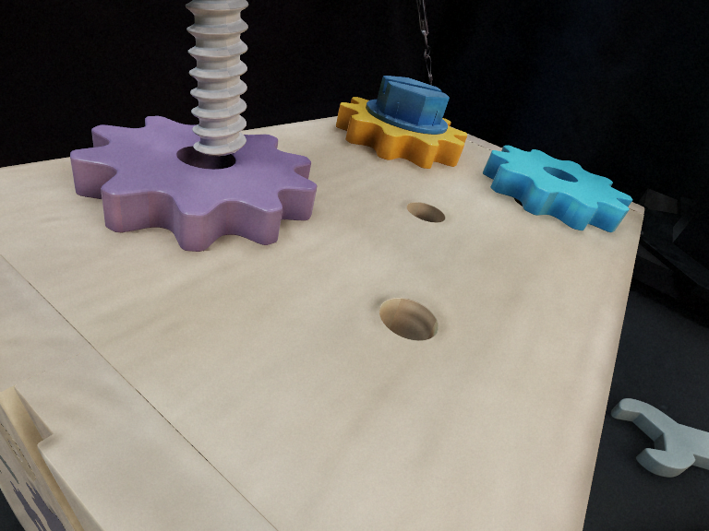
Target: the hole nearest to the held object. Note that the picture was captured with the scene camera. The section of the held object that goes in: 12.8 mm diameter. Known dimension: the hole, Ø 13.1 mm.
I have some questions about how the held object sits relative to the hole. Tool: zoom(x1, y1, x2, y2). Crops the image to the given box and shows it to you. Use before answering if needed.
zoom(70, 0, 330, 260)
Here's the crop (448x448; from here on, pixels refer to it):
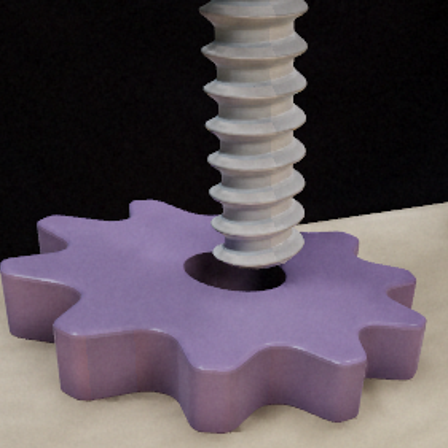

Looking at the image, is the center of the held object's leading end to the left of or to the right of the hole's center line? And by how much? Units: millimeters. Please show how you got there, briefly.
Leading end at (255, 257), hole at (236, 269)
Gap along the axis ≈ 2.0 mm
Pushed straight in, it lands at (254, 271)
Its miss has a component of 18.4 px to the right
Scale that way ≈ 7.72 px/mm
Offset = 18.4 / 7.72 = 2.4 mm
So: 2.4 mm right

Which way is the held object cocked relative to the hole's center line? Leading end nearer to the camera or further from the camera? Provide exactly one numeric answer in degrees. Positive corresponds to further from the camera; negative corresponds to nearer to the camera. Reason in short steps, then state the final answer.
If it were straight, the held object would be seen about 68° from end-on
It's seen about 69° from end-on
Its top leans 69 - 68 = 1° further from the camera, so its leading end points nearer to the camera
So: -1
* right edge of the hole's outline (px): (286, 275)
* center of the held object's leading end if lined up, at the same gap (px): (236, 256)
